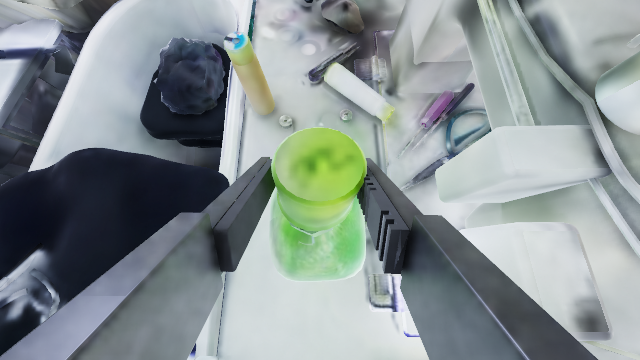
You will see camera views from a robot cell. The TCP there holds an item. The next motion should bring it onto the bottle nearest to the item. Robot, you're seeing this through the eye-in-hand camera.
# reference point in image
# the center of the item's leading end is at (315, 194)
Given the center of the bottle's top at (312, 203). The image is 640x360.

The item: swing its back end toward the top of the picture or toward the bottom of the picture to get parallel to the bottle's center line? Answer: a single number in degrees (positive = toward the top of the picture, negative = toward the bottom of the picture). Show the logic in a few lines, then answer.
Bottom at (315, 194)
30 mm back along its center line: (314, 161)
If it were straight, that would be at (312, 174)
The difference has a component of 13.8 px toward the top of the picture
At about 2.61 px/mm, that's 13.8 / 2.61 = 5.3 mm
Its back end leans asin(5.3 / 30) = 10° that way, so its bottom points toward the bottom of the picture
Answer: -10

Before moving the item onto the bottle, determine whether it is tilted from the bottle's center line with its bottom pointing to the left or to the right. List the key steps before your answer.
Bottom at (315, 194)
30 mm back along its center line: (314, 161)
If it were straight, that would be at (312, 174)
The difference has a component of 2.4 px to the right
At about 2.78 px/mm, that's 2.4 / 2.78 = 0.9 mm
Its back end leans asin(0.9 / 30) = 2° that way, so its bottom points to the left
Answer: left

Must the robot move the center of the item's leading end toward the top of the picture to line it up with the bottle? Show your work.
Bottom at (315, 194), bottle at (312, 203)
Gap along the axis ≈ 8.0 mm
Pushed straight on, it lands at (316, 197)
Its miss has a component of 5.8 px toward the top of the picture
Scale that way ≈ 1.89 px/mm
Offset = 5.8 / 1.89 = 3.1 mm
Answer: no

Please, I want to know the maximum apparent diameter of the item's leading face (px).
76

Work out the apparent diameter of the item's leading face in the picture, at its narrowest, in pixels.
70

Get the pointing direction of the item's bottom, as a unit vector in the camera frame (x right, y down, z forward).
[-0.01, 0.46, 0.89]

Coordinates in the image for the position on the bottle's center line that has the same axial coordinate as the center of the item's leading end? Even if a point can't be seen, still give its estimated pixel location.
(311, 200)

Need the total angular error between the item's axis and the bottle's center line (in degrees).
10
